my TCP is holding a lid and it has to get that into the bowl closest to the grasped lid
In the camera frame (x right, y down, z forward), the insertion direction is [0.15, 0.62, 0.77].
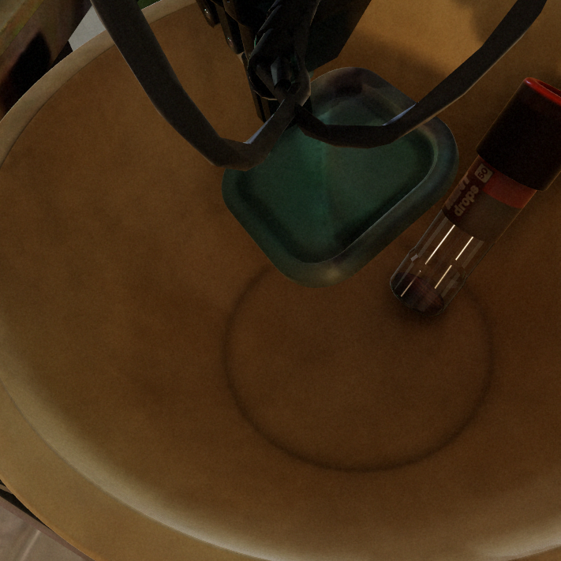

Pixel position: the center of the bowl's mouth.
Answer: (352, 248)

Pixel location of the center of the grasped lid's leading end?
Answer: (332, 174)

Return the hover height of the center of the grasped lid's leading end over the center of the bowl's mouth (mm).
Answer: 21.5

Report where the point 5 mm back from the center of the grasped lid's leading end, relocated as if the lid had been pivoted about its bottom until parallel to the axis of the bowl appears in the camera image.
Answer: (332, 166)

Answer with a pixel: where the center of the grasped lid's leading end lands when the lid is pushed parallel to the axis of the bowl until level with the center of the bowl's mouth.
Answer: (335, 207)

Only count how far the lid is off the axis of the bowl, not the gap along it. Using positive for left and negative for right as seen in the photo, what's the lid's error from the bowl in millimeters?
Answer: +6.8 mm

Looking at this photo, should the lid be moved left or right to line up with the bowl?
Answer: It should be moved right.

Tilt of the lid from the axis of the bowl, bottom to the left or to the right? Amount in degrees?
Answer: 18° right

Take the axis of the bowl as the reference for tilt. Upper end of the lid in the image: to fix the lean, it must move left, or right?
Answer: right

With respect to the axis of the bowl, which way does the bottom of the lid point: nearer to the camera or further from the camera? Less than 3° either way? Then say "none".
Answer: Further

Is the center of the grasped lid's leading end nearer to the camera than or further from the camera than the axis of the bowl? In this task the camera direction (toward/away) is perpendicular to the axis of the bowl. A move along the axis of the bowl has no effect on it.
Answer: Further

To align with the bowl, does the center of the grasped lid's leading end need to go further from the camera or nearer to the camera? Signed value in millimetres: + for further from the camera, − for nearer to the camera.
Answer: -26.2

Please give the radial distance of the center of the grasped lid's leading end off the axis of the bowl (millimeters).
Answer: 27.0
